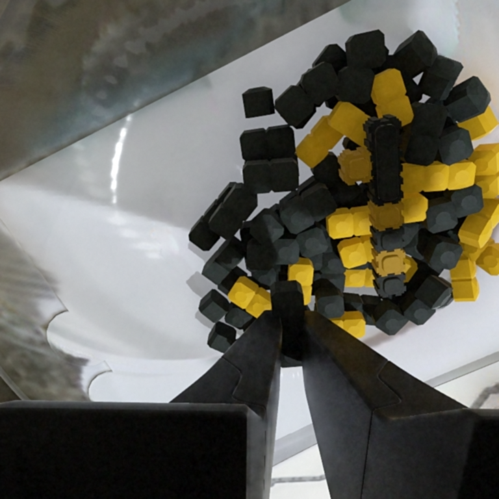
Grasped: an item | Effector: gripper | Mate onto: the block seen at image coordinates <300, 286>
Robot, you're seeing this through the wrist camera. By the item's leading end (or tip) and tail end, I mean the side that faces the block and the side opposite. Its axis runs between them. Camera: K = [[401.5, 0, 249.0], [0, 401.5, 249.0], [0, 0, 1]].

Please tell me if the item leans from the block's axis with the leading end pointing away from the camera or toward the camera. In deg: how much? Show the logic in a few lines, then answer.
Leading end at [288, 318]
10 mm back along its center line: [291, 338]
If it were straight, that would be at [290, 339]
The difference has a component of 1.5 px toward the camera
At about 3.23 px/mm, that's 1.5 / 3.23 = 0.5 mm
Its tail end leans asin(0.5 / 10) = 3° that way, so its leading end points away from the camera
Final answer: 3° away
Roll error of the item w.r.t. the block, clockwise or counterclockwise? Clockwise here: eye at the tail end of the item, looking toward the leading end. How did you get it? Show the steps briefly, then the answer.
Across its leading end, its midline runs from [273, 319] to [303, 316]
Matched to the block, that would run from [273, 317] to [303, 318]
So it's rolled about 8° counterclockwise
Final answer: Counterclockwise
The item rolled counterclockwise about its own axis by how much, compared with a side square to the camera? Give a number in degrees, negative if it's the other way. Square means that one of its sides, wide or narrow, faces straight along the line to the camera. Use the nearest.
-3
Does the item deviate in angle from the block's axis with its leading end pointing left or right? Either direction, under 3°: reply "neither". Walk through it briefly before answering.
Leading end at [288, 318]
10 mm back along its center line: [291, 338]
If it were straight, that would be at [290, 339]
The difference has a component of 0.7 px right
At about 3.91 px/mm, that's 0.7 / 3.91 = 0.2 mm
Its tail end leans asin(0.2 / 10) = 1° that way, so its leading end points left
Final answer: neither
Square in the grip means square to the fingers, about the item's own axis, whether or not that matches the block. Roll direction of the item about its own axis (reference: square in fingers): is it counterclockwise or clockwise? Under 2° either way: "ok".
Counterclockwise
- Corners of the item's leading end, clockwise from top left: [269, 282], [300, 279], [305, 351], [276, 354]
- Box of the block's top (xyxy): [287, 265, 313, 306]
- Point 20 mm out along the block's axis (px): [307, 322]
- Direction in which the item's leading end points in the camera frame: [0.02, -0.35, 0.94]
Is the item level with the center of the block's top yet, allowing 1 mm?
No
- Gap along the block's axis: 16.9 mm
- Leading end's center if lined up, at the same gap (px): [305, 315]
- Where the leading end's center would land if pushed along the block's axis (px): [284, 288]
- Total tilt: 3°
